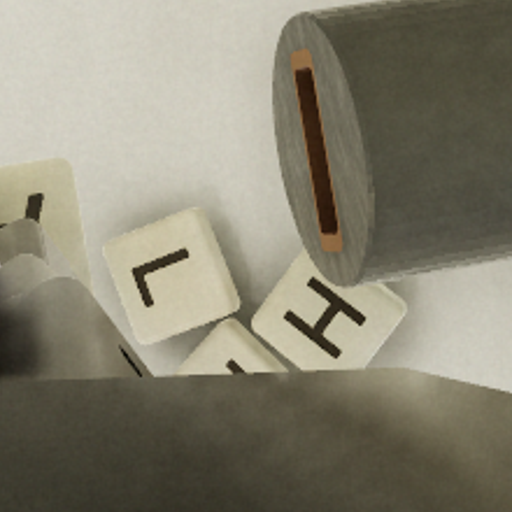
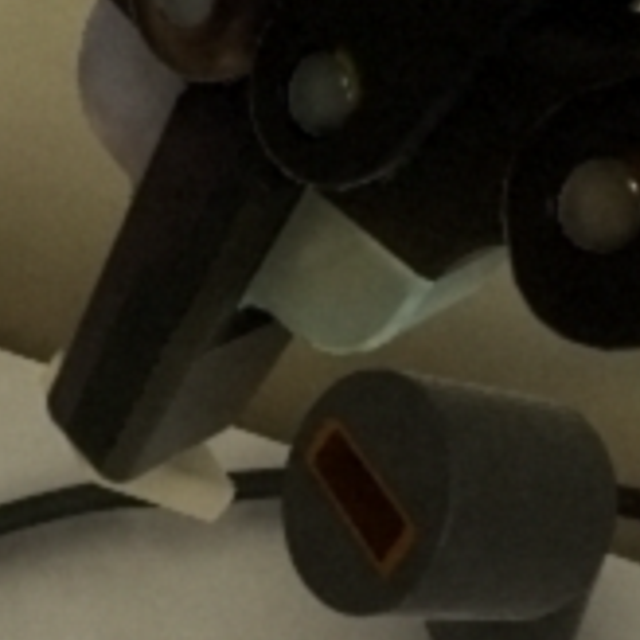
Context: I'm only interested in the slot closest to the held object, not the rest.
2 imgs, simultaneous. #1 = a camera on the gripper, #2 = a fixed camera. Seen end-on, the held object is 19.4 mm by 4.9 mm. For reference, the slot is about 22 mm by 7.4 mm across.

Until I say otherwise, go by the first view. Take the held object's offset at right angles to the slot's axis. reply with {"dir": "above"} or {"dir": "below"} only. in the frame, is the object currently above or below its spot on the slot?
{"dir": "below"}
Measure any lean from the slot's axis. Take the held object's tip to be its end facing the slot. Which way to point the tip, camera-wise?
Toward the camera.
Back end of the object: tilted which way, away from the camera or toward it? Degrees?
Toward the camera, 14.0°
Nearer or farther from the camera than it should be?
nearer
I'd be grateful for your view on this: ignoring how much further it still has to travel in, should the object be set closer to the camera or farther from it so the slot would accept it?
farther
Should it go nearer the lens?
No
